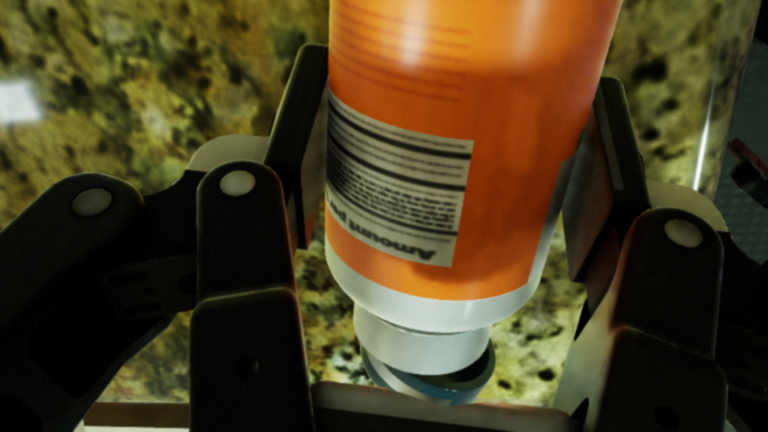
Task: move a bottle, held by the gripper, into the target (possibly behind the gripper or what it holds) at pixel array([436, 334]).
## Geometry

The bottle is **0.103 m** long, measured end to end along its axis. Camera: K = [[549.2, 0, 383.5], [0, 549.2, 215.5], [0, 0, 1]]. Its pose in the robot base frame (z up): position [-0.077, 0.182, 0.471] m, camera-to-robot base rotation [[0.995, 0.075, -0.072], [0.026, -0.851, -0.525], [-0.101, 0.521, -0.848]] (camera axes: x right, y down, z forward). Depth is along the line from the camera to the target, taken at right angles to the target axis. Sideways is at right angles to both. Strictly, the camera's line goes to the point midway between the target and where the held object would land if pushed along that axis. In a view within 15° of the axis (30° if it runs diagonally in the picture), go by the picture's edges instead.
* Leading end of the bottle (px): (421, 321)
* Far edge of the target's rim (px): (453, 303)
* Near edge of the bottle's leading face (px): (395, 368)
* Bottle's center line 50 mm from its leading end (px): (448, 142)
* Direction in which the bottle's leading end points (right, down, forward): [-0.08, 0.84, 0.54]
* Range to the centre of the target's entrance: 17.1 cm
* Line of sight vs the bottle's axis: 47°
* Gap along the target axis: 18.2 mm
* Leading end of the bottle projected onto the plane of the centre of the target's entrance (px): (395, 367)
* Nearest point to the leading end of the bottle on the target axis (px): (461, 291)
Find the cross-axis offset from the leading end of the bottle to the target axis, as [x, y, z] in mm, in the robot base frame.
[10.9, -3.7, -18.1]
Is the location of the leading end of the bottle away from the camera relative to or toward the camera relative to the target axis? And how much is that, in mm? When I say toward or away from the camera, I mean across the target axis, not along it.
Toward, 20.9 mm
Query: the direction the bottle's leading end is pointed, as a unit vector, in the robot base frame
[-0.05, -1.00, -0.01]
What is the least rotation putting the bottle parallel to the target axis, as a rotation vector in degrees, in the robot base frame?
[0, 0, -16]
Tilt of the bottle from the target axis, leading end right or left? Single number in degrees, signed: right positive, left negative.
15
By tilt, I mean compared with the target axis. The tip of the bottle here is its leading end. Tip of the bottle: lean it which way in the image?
Left
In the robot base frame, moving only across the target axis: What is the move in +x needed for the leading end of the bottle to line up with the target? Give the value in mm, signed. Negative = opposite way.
10.9
